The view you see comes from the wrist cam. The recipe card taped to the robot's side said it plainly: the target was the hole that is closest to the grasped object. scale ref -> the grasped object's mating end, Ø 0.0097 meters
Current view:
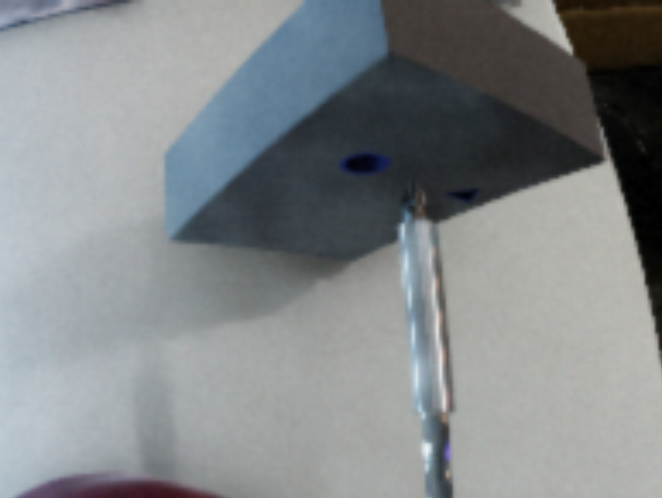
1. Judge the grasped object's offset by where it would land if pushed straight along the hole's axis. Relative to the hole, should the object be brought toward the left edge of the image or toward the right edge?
It should be brought toward the left edge.

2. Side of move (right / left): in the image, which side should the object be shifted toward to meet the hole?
Left

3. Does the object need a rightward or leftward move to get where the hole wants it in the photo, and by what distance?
Leftward, 10.8 mm
